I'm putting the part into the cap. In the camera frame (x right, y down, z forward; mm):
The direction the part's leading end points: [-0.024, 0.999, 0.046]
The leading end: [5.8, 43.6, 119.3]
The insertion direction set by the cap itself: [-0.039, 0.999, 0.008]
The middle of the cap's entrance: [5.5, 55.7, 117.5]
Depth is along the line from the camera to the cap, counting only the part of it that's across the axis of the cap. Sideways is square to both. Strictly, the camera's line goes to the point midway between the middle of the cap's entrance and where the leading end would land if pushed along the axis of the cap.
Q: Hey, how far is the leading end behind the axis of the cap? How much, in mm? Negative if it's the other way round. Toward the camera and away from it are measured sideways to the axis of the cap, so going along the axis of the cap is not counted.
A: 1.8

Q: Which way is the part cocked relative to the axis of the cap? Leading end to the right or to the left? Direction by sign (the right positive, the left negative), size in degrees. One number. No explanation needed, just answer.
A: 1

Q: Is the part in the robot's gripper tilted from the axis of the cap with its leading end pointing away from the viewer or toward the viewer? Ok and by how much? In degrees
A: Away, 2 deg
